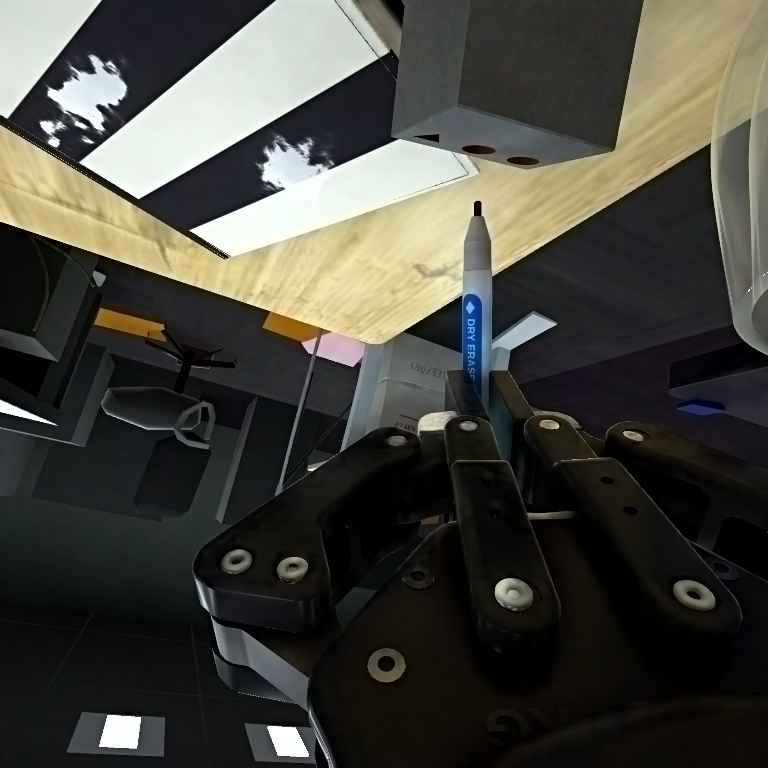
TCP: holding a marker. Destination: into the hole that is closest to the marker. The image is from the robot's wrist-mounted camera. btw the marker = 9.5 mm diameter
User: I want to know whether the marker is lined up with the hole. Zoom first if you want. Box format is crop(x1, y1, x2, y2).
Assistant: crop(380, 130, 590, 340)
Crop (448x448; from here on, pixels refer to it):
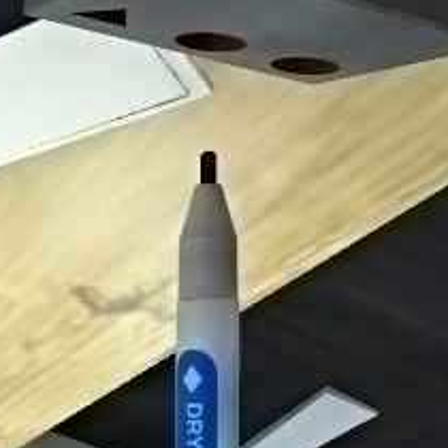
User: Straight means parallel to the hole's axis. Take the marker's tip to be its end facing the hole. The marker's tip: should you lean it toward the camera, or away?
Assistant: toward
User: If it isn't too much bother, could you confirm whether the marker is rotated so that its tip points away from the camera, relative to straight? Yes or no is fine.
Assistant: Yes
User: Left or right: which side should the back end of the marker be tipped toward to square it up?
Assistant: Left
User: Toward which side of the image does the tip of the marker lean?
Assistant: Left
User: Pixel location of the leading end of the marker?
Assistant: (208, 151)
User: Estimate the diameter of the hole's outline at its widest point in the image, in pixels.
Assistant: 72
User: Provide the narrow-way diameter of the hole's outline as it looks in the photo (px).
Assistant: 19
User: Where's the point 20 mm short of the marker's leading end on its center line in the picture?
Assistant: (208, 287)
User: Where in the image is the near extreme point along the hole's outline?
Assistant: (211, 33)
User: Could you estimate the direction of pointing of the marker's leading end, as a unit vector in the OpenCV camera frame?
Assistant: [-0.02, -0.99, -0.12]
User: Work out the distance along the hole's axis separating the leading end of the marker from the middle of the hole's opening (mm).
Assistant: 15.6
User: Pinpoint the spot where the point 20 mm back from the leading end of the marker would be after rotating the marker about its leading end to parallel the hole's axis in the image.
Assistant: (189, 287)
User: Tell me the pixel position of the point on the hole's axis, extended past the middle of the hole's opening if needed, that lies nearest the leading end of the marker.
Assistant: (195, 152)
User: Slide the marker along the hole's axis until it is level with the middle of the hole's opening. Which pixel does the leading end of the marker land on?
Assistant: (224, 39)
